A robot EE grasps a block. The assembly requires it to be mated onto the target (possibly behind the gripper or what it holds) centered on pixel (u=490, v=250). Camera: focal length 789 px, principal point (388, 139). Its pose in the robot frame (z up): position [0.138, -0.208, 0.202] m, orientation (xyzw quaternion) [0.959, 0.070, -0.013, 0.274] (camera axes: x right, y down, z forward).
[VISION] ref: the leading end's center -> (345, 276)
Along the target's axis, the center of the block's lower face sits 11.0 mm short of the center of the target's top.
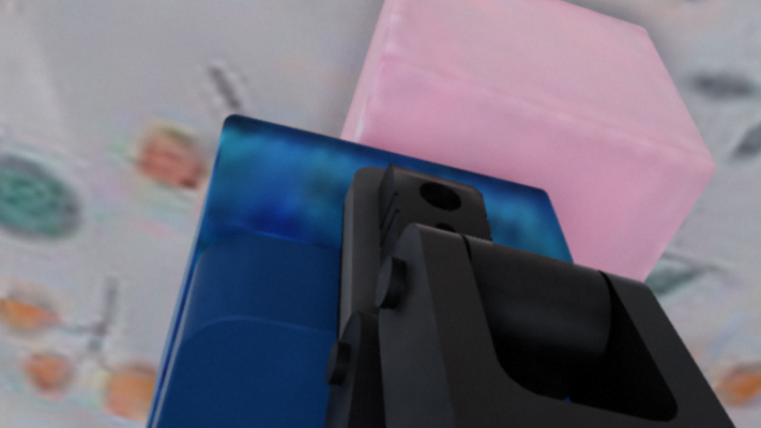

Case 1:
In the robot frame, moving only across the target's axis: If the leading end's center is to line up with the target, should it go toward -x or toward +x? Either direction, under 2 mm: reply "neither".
+x

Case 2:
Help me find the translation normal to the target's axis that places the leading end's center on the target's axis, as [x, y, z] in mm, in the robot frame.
[30.0, 3.2, 0.0]

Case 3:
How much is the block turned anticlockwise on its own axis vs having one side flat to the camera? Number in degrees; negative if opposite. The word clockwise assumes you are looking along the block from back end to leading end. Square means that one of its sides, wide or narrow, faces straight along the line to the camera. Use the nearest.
-18.4

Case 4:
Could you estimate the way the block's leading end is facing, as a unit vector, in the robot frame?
[-0.13, -0.02, -0.99]

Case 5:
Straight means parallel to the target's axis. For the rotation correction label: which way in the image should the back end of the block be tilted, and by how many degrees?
Left, 7.5°

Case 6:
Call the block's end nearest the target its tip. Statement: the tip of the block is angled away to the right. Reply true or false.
false

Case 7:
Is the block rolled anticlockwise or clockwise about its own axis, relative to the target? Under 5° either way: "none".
none

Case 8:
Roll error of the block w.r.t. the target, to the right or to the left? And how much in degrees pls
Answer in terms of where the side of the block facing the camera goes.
Right, 1.5°

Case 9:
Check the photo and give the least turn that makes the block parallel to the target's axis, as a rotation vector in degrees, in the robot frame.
[1, -7, 0]
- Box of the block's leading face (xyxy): [161, 106, 549, 405]
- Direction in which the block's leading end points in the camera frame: [-0.07, -0.52, 0.85]
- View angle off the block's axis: 41.1°
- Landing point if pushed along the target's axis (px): (351, 242)
